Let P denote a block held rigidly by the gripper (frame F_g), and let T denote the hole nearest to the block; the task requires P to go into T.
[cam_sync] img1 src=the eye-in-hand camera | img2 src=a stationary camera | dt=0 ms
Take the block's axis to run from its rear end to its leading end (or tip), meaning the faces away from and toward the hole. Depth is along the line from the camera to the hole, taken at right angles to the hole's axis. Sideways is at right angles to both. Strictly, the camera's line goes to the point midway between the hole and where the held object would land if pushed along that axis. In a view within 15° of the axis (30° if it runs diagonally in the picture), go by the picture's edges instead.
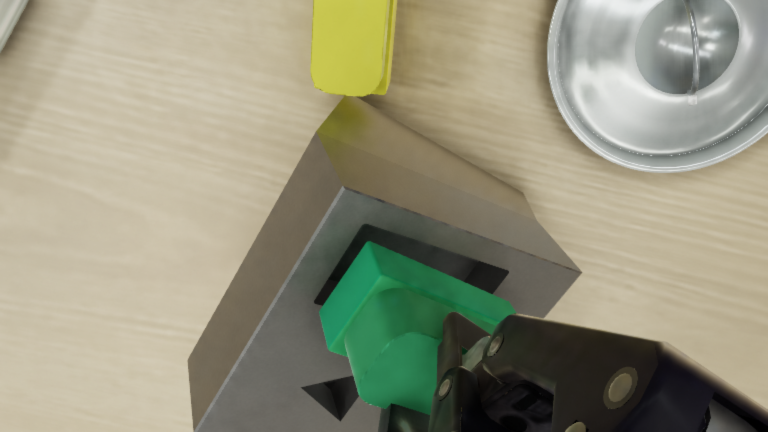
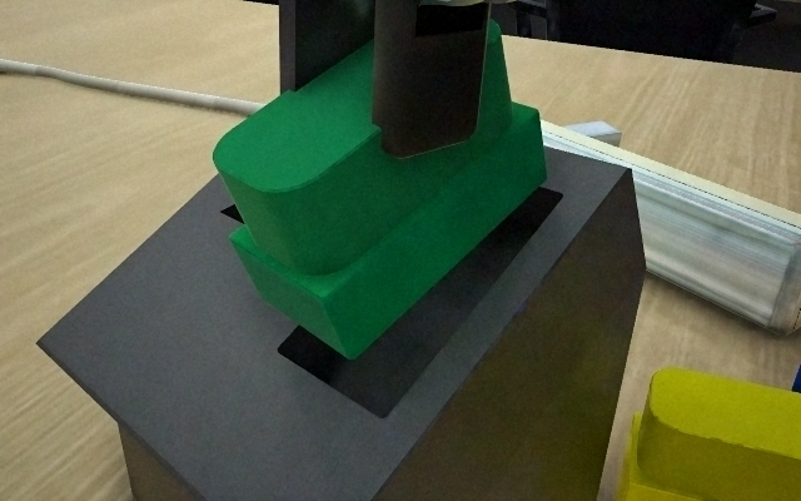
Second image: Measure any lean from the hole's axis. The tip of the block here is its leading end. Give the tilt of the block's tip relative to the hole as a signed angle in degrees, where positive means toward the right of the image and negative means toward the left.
-6°
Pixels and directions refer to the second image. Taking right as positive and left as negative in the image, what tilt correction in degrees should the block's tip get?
6°
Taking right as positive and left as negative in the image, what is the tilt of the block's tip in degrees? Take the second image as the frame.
-6°
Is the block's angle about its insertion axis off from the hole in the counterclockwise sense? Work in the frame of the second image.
No.
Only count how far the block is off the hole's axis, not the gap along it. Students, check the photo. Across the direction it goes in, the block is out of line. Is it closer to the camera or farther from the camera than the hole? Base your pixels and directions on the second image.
Farther
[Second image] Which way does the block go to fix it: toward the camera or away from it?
Toward the camera, 3 mm.
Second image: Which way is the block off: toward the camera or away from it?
Away from the camera, 3 mm.
